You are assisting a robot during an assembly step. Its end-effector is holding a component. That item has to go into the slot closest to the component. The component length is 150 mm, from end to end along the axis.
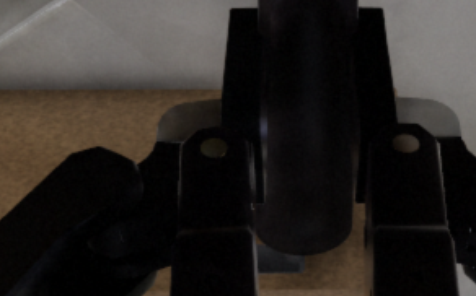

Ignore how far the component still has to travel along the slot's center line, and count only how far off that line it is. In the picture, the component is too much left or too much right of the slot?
Too much right

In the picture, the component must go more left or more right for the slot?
More left

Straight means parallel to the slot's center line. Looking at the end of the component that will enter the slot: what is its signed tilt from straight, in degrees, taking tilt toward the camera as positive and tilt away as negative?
8°

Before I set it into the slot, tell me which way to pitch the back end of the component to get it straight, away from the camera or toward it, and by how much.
Toward the camera by 8°

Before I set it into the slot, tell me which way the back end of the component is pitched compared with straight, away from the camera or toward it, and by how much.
Away from the camera by 8°
